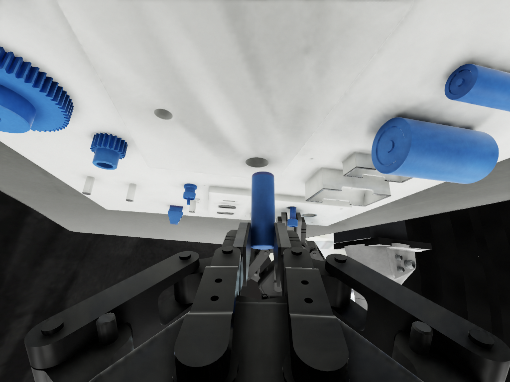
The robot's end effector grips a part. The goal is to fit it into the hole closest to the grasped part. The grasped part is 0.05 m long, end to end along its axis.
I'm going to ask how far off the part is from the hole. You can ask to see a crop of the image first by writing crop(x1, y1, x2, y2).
crop(180, 130, 340, 290)
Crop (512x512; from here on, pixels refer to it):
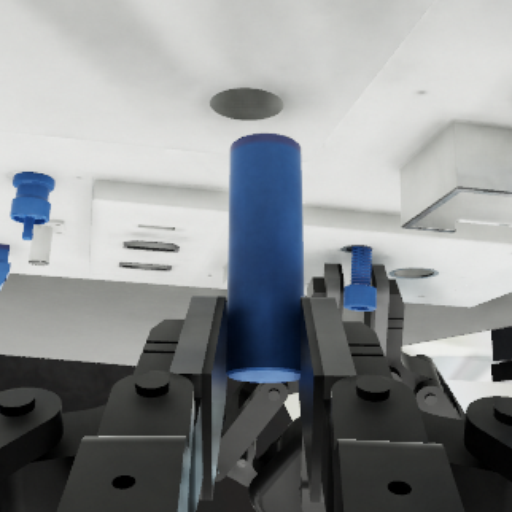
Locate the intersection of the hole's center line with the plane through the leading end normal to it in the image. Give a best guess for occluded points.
(245,148)
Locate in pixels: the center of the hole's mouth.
(246,105)
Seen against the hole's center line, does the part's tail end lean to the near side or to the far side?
Near side
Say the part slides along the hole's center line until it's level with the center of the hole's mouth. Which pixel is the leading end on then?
(266,104)
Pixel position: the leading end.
(265,147)
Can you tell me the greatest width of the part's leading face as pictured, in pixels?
72 px
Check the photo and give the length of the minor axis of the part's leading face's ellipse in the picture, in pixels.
31 px
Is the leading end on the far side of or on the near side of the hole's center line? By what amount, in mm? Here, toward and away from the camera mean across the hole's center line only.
Near side, 0.8 mm
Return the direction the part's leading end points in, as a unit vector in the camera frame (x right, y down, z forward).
[0.01, -0.93, 0.37]
